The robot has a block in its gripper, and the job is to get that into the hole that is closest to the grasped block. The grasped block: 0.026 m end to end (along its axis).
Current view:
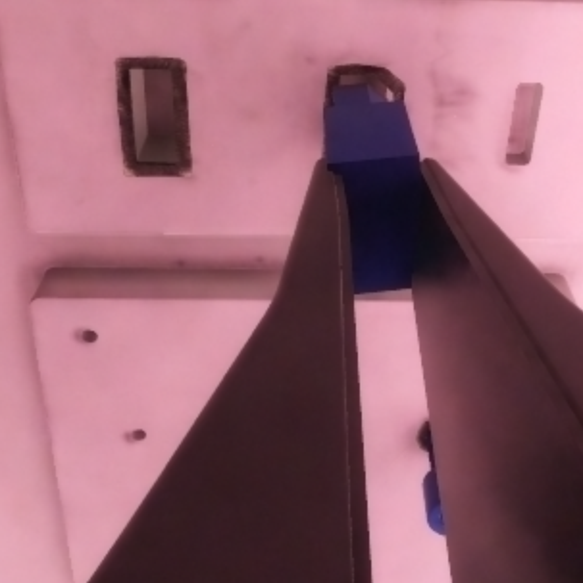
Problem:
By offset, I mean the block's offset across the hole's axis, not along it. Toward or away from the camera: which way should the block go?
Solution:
Away from the camera

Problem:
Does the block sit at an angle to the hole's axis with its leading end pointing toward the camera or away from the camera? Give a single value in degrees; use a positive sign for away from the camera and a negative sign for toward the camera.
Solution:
2.3

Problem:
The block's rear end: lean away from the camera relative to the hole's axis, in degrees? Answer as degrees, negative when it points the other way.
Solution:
-2.3

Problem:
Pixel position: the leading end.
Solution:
[362, 131]

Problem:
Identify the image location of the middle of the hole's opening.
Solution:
[364, 121]

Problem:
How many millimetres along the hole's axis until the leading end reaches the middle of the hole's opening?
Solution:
9 mm

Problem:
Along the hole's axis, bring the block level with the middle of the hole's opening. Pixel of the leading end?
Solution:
[360, 105]

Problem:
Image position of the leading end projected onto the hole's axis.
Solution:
[367, 147]

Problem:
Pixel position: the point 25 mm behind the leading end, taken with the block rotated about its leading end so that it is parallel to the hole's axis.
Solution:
[374, 228]
